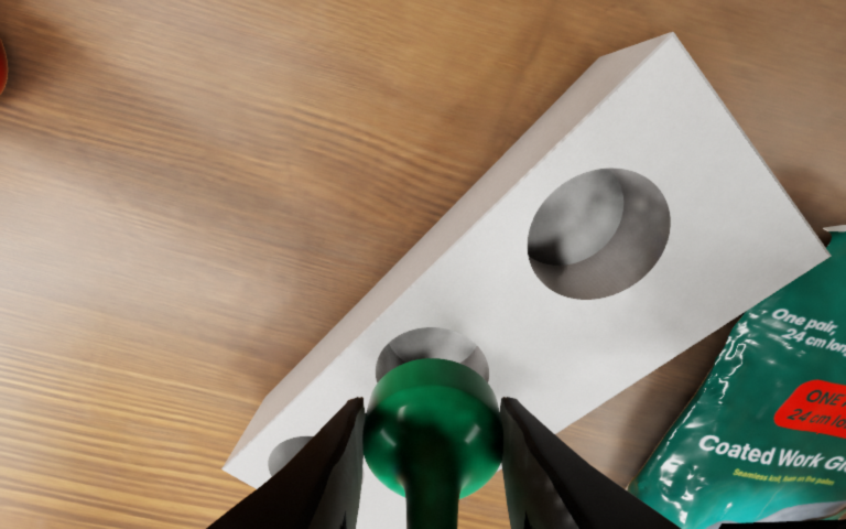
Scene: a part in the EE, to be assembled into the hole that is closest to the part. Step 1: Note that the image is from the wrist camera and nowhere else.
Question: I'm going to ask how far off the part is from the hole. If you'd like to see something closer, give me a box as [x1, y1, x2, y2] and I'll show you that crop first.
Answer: [290, 189, 630, 529]
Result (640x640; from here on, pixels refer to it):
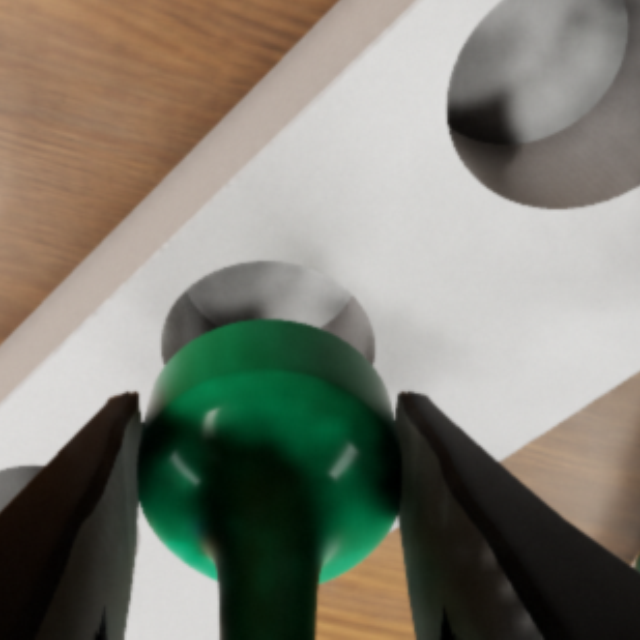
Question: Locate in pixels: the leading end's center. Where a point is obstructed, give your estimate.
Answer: x=269, y=424
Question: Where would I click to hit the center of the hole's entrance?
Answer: x=267, y=351
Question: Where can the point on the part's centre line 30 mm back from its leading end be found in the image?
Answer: x=269, y=598
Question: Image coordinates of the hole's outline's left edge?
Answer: x=161, y=348
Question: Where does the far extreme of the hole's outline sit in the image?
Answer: x=266, y=431
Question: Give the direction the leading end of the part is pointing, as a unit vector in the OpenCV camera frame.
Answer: [0.03, -0.31, 0.95]
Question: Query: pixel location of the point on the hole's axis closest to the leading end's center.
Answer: x=265, y=432
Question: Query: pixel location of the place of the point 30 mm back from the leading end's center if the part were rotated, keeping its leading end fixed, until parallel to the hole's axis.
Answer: x=266, y=613
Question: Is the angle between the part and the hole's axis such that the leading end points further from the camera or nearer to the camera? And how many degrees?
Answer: further, 5.4°
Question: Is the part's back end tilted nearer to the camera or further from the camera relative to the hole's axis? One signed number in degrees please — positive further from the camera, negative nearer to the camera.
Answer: -5.4
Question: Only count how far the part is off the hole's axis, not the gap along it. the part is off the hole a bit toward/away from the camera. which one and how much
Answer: toward, 1.7 mm
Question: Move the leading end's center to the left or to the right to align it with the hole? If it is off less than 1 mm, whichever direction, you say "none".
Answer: none
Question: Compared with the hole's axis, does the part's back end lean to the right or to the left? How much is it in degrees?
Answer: right, 0.5°
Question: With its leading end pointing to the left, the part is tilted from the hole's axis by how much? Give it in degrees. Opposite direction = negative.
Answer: 0.5
